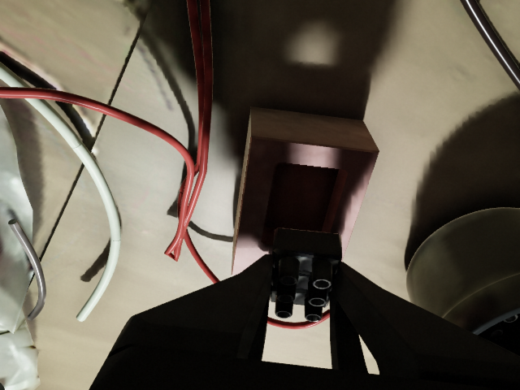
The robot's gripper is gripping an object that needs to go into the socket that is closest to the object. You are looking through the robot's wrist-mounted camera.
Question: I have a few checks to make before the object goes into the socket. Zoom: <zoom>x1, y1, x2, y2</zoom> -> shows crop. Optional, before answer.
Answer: <zoom>190, 130, 420, 360</zoom>
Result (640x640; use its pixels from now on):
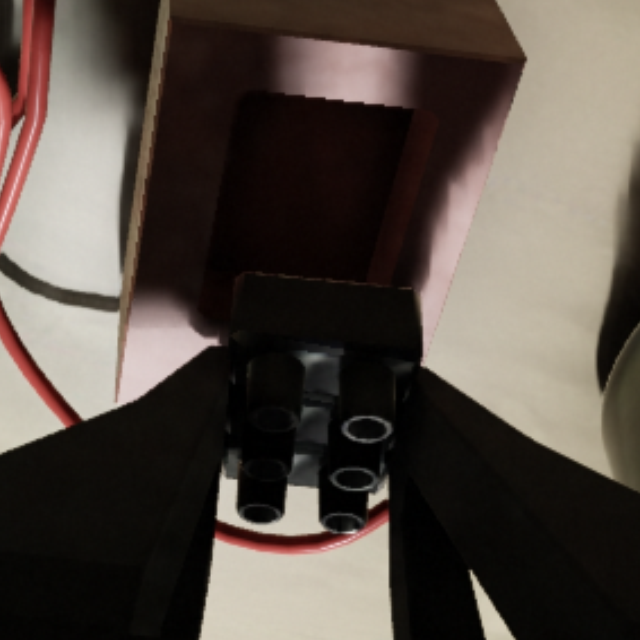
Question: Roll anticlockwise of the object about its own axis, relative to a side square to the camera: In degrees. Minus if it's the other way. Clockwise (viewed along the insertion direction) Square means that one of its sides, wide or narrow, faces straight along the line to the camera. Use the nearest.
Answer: -4.5
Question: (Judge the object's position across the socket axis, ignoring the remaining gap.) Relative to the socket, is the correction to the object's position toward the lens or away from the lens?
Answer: Toward the lens
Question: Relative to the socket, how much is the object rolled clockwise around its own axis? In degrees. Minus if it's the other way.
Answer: -5.9
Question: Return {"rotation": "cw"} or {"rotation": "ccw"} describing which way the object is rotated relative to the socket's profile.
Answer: {"rotation": "ccw"}
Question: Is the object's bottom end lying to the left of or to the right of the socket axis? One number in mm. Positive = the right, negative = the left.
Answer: -2
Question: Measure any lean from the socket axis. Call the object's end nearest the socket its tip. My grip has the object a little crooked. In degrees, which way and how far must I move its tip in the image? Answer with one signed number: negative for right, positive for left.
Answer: 9.0°
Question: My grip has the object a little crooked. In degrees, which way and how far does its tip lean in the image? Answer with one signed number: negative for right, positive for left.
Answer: -9.0°
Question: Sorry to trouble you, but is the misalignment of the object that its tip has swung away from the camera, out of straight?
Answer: No
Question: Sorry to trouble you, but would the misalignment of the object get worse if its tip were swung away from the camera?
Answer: No
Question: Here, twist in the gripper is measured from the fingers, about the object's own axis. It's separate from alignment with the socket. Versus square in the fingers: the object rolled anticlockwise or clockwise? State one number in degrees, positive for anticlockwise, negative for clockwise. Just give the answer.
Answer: -0.1
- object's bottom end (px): (314, 353)
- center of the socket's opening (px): (311, 220)
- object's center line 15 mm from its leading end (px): (310, 462)
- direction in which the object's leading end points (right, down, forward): [0.10, -0.72, 0.68]
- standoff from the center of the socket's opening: 6 mm
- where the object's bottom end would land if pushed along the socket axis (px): (310, 322)
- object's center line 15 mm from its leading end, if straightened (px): (328, 445)
